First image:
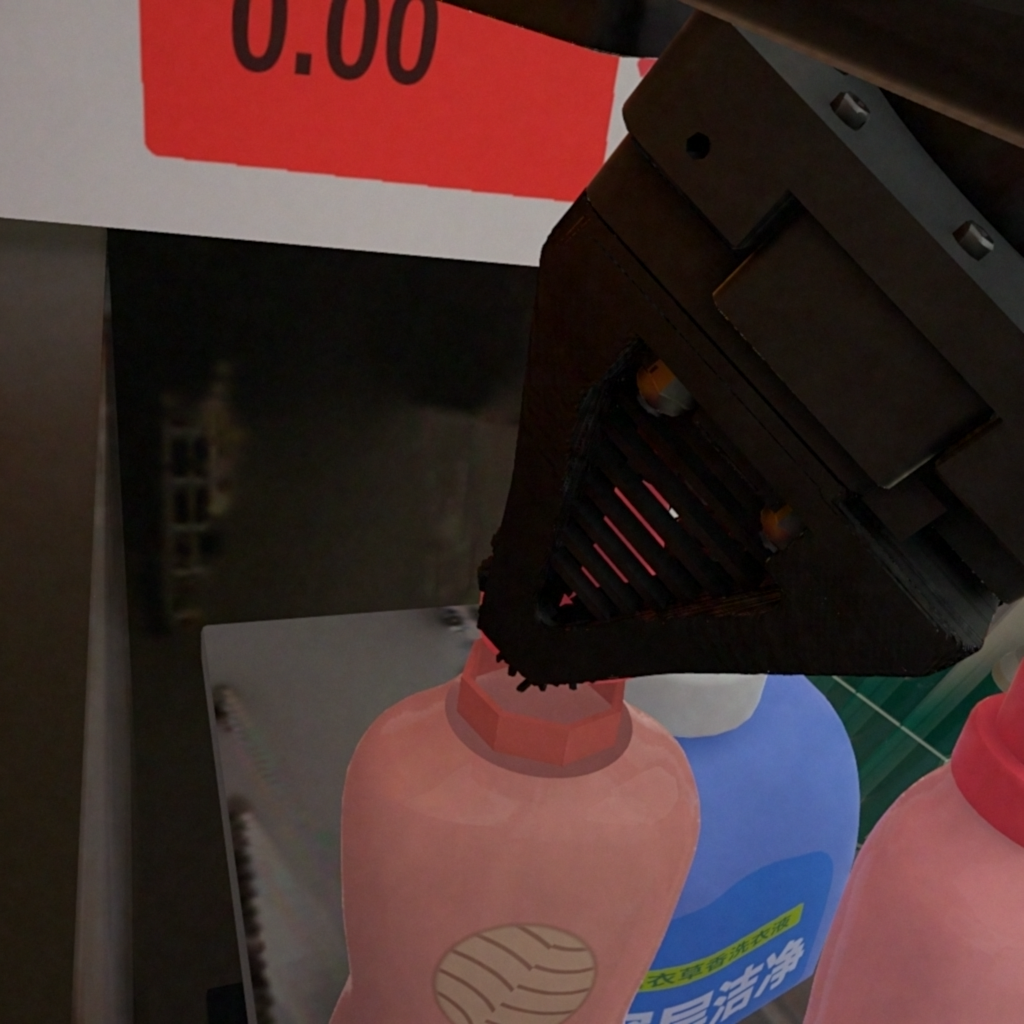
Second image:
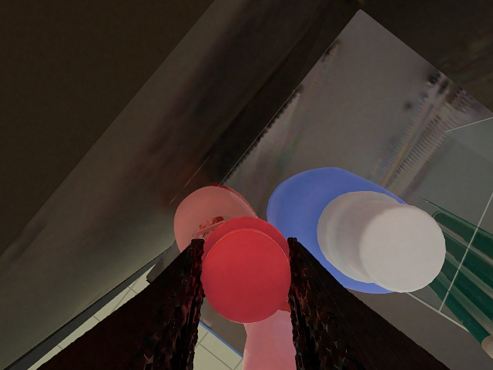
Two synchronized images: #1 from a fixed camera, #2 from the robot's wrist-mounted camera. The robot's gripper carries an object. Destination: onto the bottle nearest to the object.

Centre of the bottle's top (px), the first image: (545, 673)
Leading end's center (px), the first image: (576, 627)
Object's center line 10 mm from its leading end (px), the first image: (581, 579)
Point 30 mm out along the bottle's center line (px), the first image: (572, 526)
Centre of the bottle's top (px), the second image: (221, 257)
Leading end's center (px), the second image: (246, 260)
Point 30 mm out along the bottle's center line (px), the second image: (213, 283)
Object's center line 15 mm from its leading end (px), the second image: (246, 268)
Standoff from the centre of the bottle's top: 5 mm
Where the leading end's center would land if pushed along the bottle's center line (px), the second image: (245, 257)
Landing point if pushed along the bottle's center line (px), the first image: (572, 648)
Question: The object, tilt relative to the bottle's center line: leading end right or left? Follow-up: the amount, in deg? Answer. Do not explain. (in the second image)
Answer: 1 degree right
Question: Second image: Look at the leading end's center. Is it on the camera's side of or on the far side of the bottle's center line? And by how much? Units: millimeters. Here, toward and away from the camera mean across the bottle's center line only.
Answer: 2 mm to the camera's side
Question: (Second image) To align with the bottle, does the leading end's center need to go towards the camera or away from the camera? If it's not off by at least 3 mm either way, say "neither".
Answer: neither
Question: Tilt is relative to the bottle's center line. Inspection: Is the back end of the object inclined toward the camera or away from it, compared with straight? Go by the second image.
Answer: The back end is inclined 5° toward the camera.
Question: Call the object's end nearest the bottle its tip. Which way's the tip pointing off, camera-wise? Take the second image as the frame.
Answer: Away from the camera.
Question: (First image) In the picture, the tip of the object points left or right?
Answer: right
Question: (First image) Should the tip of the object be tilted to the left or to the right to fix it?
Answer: The tip should be tilted to the left.
